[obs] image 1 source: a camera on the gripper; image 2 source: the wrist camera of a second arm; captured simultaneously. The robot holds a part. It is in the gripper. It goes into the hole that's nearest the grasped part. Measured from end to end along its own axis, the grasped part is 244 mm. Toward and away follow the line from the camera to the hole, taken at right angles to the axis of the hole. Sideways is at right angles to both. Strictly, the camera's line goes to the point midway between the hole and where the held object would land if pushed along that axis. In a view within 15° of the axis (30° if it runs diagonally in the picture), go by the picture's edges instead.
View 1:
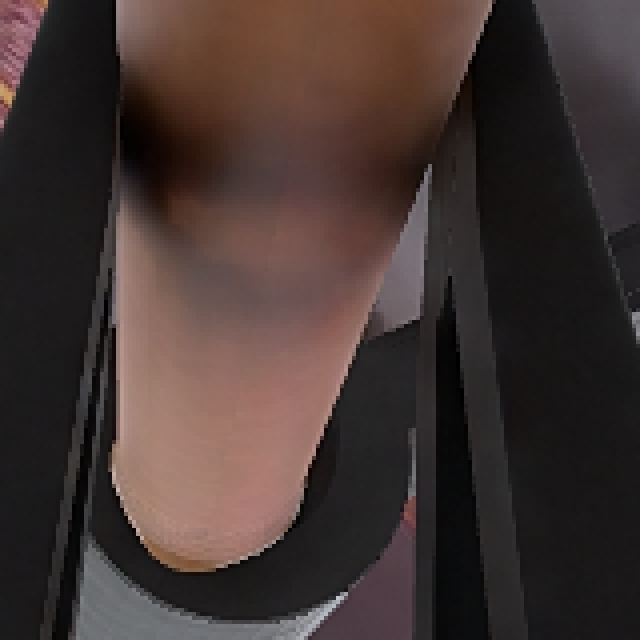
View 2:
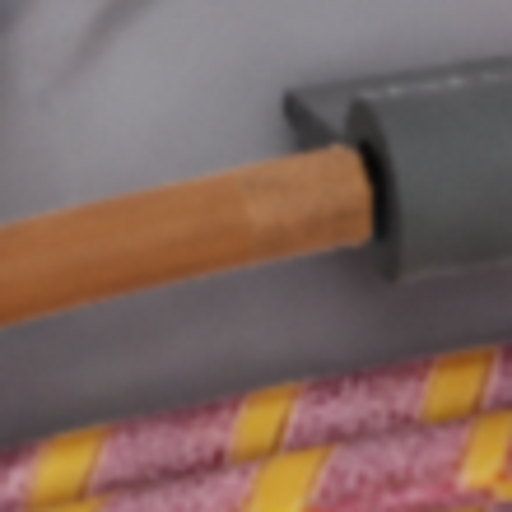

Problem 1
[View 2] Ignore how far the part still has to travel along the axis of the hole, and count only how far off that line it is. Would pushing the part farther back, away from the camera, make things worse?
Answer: No
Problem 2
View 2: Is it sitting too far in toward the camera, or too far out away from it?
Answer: Too far in toward the camera
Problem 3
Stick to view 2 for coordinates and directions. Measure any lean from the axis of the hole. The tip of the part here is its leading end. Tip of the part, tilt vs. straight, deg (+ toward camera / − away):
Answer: -7.4°
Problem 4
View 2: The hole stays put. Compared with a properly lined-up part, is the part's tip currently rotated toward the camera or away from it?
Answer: The tip is rotated 7.4° away from the camera.
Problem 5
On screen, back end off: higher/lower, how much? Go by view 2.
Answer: Lower, 1.6°
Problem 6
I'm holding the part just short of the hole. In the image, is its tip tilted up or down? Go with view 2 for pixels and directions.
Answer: Up
